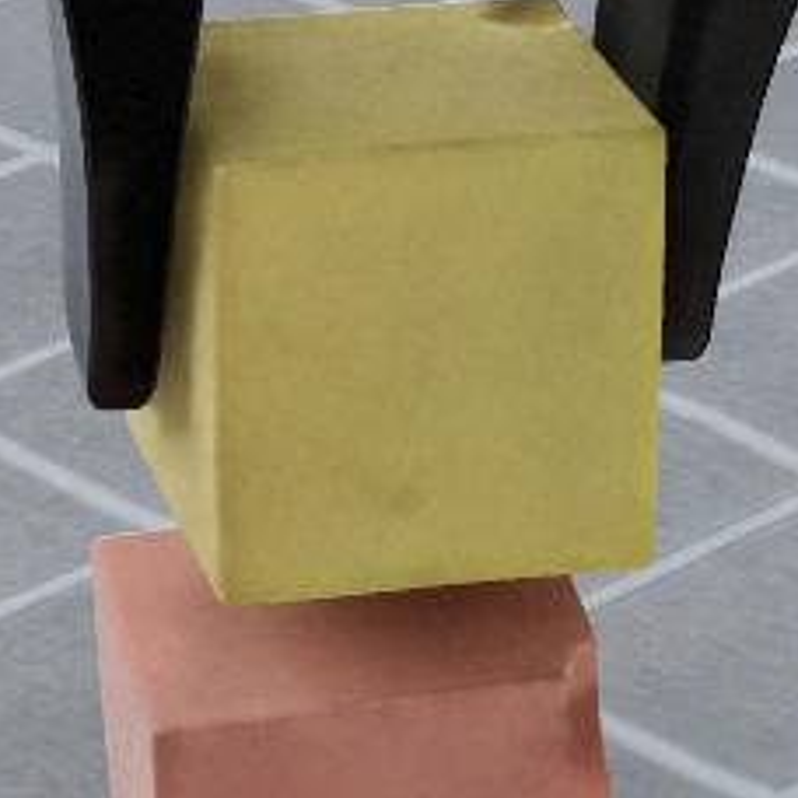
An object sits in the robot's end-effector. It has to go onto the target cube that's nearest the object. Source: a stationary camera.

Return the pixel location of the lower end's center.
(386, 499)

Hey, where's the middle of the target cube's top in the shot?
(345, 597)

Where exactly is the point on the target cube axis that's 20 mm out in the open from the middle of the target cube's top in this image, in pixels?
(330, 362)

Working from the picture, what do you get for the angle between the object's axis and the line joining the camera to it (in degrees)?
66

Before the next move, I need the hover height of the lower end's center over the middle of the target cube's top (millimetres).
8

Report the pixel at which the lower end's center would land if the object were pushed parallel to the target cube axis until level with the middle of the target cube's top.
(392, 591)

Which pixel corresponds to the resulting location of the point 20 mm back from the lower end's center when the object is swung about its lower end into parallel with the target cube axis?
(372, 260)

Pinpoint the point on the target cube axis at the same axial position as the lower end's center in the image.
(339, 504)

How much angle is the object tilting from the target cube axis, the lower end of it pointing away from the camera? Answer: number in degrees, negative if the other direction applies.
-2

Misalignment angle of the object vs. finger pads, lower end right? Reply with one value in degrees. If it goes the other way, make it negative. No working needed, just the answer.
0

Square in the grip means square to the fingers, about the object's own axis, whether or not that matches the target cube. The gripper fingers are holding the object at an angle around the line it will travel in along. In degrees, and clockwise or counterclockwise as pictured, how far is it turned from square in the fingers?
6 degrees, counterclockwise

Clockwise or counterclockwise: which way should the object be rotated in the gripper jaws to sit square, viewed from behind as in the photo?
Clockwise

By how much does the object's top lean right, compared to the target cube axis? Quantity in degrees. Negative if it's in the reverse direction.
5

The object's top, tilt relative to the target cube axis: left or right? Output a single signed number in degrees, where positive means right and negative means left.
5

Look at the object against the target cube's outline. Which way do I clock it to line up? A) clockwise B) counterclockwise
A

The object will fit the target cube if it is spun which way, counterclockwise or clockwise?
clockwise

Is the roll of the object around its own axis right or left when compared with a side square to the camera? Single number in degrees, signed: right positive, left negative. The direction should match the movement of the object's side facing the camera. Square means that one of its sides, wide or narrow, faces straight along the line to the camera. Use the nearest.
14
